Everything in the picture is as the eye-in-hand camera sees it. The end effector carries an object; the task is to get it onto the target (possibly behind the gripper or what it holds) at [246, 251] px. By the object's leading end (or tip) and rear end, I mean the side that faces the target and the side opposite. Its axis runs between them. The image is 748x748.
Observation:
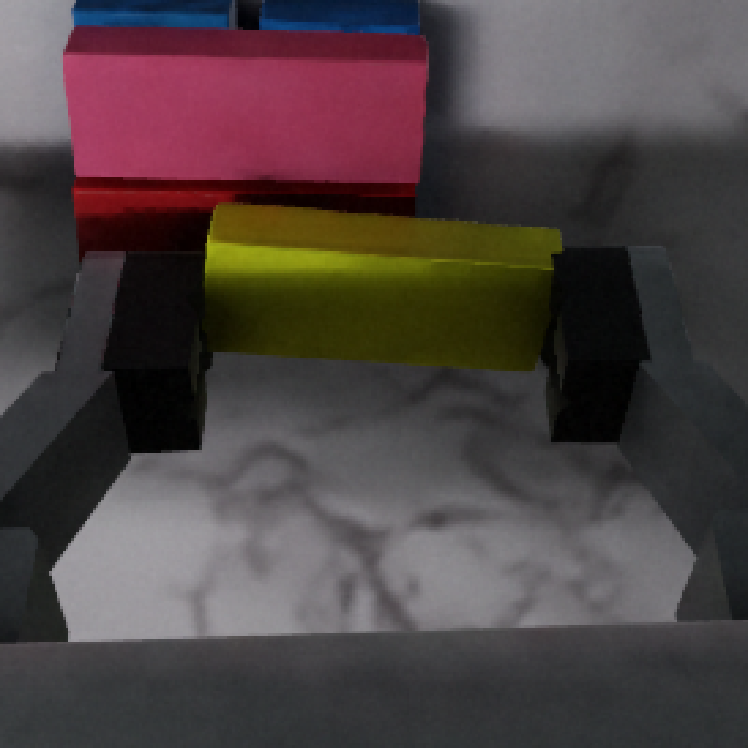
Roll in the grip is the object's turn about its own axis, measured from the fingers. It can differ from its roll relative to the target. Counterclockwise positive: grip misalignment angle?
-7°

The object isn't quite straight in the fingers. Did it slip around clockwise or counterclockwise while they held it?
It slipped around clockwise, 7 degrees.

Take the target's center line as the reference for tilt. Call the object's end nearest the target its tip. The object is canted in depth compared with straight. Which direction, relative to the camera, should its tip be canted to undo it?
Away from the camera

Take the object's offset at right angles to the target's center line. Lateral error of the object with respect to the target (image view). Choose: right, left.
Right

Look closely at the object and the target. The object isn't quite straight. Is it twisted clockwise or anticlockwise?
clockwise

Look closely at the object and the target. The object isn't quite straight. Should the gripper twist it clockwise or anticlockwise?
anticlockwise

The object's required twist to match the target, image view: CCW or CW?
CCW
